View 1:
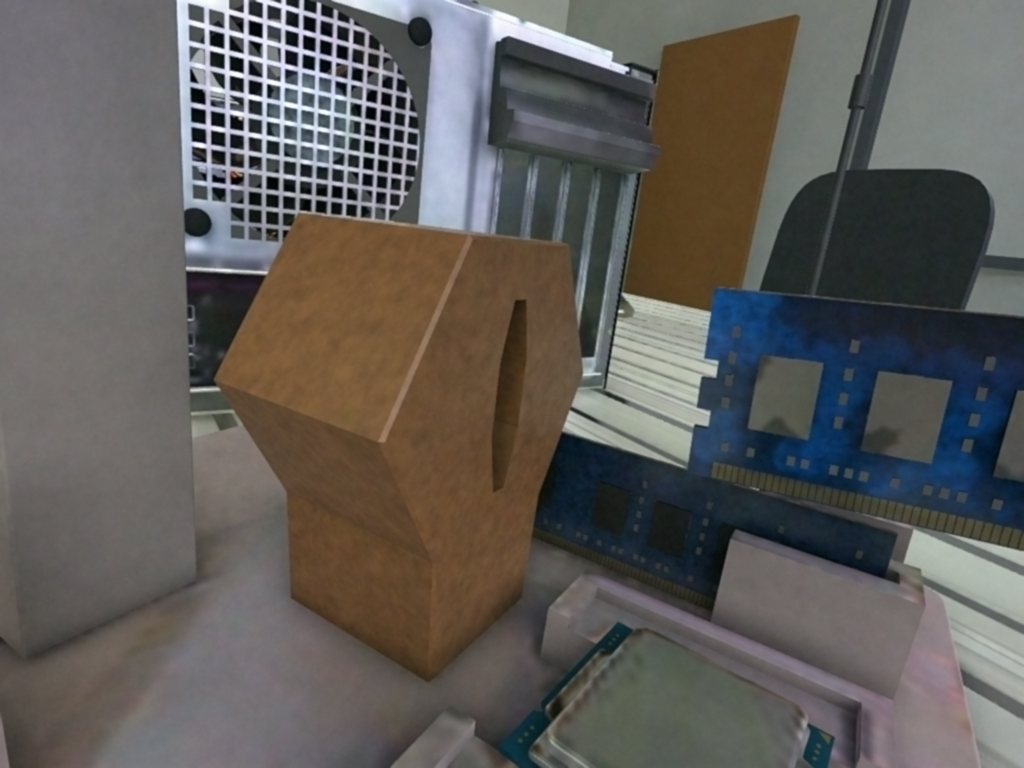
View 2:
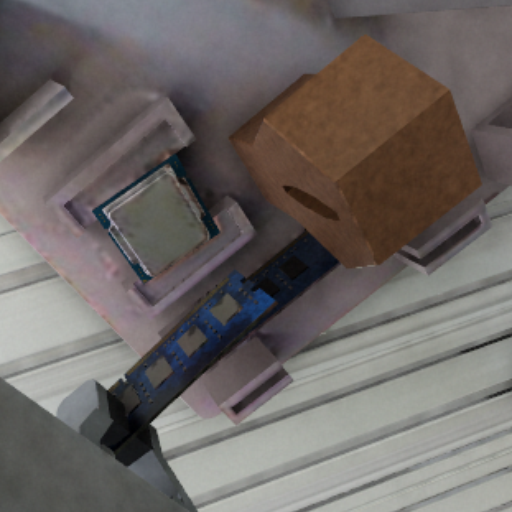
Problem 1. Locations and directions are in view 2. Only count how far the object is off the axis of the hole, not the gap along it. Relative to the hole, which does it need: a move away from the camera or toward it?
away
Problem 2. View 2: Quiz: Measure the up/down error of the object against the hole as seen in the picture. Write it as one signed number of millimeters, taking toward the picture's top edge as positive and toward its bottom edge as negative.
-10 mm
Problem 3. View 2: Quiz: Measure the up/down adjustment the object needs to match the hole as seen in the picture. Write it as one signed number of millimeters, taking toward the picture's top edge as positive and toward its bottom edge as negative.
+10 mm
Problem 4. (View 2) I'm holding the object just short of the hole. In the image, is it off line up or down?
down
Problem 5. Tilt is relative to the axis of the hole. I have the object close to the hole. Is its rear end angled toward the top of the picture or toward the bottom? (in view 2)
Bottom
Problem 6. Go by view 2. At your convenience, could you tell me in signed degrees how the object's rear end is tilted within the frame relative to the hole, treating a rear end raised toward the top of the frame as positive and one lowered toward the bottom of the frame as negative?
-5°
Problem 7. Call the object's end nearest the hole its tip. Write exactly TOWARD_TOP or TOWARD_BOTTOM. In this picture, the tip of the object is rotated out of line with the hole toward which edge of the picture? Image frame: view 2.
TOWARD_TOP
